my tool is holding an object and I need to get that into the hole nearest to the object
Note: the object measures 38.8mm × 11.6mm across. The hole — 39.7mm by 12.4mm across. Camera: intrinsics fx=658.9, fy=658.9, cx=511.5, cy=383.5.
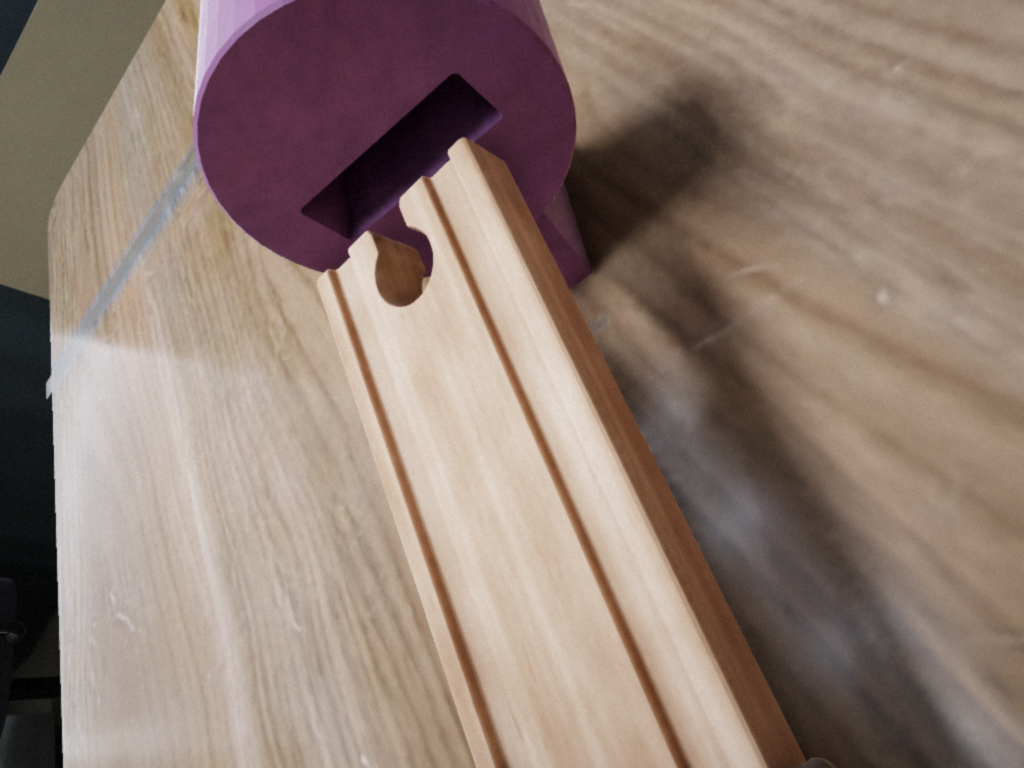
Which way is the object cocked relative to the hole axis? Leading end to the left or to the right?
Left

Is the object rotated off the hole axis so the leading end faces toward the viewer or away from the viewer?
Toward

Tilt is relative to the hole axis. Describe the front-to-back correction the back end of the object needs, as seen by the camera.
Leaning toward the camera

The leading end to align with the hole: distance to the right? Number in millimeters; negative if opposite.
-0.1

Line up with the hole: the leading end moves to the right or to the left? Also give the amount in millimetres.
Left, 0.1 mm

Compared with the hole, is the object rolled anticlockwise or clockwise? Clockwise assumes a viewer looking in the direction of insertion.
Anticlockwise

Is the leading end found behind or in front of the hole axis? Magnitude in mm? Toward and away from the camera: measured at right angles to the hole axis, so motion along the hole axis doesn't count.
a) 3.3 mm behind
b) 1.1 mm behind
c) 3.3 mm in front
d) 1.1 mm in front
a

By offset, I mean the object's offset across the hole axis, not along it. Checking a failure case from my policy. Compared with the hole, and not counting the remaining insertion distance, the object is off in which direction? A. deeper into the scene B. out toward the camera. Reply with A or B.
A
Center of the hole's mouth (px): (397, 166)
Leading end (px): (405, 222)
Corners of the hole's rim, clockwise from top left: (298, 211), (455, 70), (504, 116), (351, 241)
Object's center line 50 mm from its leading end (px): (513, 484)
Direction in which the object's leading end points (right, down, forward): [-0.37, -0.85, 0.36]
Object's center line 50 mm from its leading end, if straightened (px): (445, 492)
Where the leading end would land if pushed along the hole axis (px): (399, 180)
